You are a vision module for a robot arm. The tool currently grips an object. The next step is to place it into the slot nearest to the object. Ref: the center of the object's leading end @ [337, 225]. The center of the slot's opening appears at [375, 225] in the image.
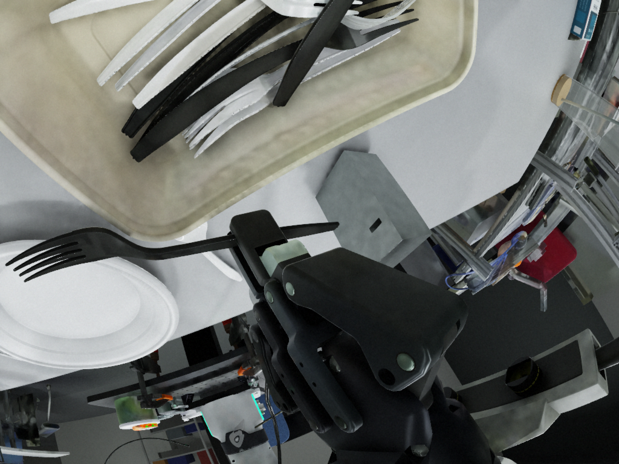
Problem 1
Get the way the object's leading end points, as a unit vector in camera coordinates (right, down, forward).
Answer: [0.83, -0.14, 0.54]
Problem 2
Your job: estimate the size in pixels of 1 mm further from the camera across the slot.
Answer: 1.1
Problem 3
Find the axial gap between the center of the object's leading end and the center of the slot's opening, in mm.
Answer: 30.3
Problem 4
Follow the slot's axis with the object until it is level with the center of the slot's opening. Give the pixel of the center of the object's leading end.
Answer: [371, 222]
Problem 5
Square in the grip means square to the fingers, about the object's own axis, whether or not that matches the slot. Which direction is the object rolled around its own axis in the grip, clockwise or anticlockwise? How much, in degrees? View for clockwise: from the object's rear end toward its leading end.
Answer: 8° clockwise
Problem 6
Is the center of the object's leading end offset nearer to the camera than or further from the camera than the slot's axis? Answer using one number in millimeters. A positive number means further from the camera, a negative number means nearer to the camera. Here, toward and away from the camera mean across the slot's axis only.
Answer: 3.3
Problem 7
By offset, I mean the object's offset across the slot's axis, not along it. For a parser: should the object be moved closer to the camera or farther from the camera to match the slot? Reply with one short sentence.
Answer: It should be moved closer to the camera.
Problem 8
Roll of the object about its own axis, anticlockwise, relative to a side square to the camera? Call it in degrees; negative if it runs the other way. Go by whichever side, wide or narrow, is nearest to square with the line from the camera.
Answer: 25
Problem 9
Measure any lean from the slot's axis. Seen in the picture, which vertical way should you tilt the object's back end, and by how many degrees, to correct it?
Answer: Up, 2°
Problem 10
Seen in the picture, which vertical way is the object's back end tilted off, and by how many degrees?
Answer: Down, 2°
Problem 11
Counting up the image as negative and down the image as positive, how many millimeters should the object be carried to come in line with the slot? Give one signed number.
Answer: +2.7 mm
